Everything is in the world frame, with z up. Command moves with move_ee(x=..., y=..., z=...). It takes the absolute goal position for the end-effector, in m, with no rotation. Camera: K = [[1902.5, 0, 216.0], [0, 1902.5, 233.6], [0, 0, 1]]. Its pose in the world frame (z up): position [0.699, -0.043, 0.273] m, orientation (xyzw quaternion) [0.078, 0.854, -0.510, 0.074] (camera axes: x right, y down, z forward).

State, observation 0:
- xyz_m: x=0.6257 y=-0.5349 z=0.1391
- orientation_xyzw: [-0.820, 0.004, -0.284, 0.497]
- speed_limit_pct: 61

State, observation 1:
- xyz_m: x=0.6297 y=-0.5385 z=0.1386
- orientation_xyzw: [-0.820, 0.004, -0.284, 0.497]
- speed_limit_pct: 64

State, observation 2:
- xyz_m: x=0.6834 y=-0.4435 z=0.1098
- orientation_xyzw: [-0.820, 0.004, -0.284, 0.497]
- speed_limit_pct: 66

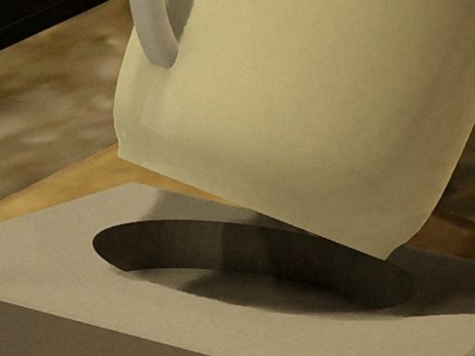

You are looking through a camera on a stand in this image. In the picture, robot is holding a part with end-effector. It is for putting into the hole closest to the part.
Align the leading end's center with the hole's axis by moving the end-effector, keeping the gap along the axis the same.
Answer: move_ee(x=0.6802, y=-0.4523, z=0.1062)
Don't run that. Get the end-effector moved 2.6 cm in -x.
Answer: move_ee(x=0.6574, y=-0.4435, z=0.1098)
